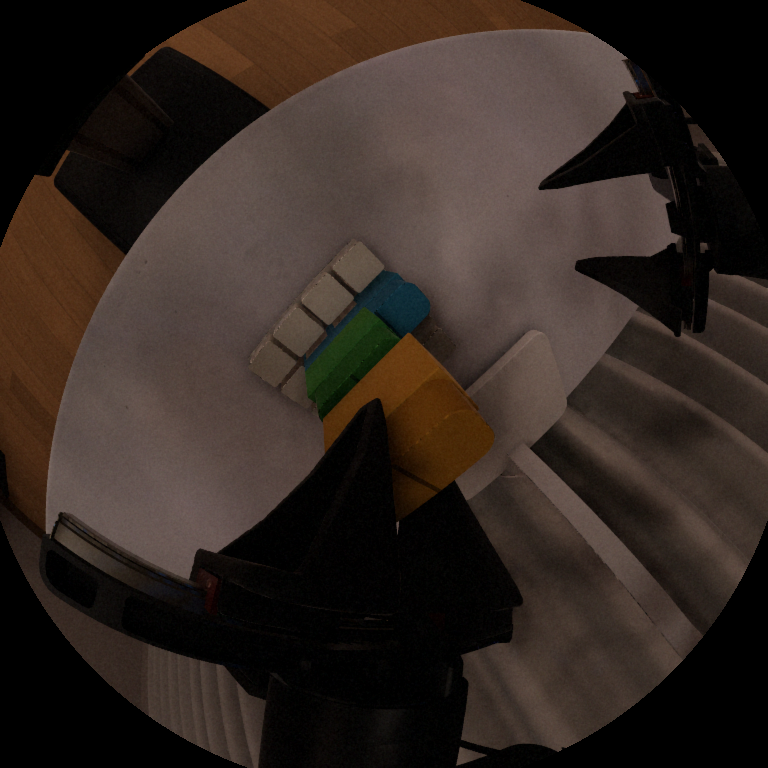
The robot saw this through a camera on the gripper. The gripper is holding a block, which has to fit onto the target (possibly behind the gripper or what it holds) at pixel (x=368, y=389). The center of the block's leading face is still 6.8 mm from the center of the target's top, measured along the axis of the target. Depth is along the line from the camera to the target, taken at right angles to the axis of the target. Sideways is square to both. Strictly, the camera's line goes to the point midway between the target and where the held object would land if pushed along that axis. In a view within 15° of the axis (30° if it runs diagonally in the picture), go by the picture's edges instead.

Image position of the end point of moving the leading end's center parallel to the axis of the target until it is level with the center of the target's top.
(380, 388)
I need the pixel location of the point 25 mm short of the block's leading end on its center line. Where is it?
(395, 424)
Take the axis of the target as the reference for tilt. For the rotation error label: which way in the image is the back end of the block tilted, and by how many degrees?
Left, 6°
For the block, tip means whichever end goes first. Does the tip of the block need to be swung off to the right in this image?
No.
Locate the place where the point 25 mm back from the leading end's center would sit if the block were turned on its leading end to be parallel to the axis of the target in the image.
(400, 421)
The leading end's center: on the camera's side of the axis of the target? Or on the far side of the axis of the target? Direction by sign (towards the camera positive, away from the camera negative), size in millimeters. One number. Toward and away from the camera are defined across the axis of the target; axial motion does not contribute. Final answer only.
-2.7
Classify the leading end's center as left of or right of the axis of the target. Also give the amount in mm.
5.4 mm right
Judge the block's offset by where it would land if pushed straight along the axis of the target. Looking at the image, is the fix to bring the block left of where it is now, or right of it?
The fix is to bring it left.
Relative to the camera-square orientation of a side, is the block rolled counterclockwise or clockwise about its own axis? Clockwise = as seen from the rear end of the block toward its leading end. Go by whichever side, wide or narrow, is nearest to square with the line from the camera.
Counterclockwise
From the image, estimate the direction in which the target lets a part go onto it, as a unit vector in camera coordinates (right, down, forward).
[-0.29, -0.43, 0.85]
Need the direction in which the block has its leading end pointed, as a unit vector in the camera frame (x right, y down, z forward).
[-0.20, -0.48, 0.85]
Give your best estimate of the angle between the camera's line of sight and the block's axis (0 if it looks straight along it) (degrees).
33
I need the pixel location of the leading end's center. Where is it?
(383, 394)
